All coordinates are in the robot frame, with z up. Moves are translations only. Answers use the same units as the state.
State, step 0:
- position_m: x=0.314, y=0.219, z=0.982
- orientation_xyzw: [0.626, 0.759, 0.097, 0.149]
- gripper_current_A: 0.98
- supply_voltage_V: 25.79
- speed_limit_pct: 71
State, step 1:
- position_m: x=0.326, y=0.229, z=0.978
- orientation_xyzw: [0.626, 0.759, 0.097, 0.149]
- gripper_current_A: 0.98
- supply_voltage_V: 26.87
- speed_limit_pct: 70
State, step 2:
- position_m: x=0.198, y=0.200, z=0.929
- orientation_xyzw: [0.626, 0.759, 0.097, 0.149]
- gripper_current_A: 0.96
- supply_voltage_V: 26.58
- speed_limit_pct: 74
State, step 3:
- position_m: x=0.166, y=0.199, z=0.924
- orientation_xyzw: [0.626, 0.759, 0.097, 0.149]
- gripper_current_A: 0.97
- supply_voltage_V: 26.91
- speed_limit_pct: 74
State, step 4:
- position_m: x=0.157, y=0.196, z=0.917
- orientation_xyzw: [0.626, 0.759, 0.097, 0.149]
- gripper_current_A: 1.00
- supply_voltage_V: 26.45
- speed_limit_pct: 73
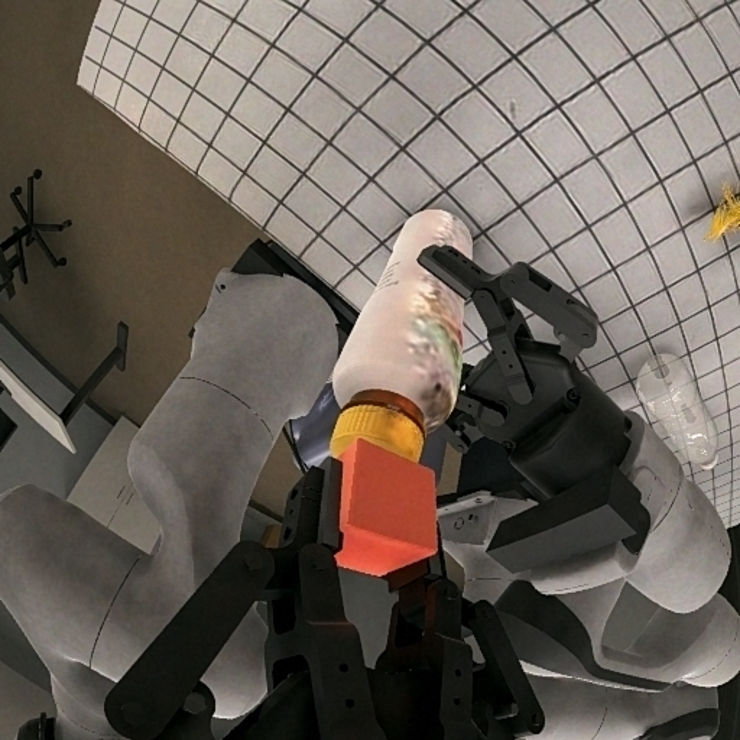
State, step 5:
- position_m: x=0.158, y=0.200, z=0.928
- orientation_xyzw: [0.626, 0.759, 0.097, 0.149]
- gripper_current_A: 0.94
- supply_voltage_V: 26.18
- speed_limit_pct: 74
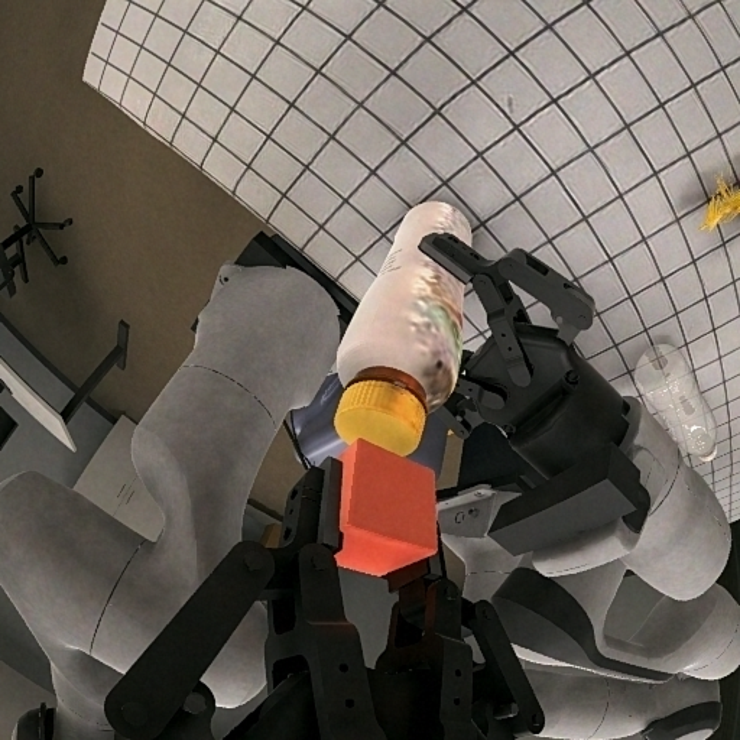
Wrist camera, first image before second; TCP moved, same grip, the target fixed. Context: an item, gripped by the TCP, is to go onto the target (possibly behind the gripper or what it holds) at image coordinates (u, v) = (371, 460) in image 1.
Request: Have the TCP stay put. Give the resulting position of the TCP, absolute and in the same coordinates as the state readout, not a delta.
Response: x=0.158, y=0.200, z=0.928

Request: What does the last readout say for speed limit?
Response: 74%

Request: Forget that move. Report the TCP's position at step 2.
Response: x=0.198, y=0.200, z=0.929
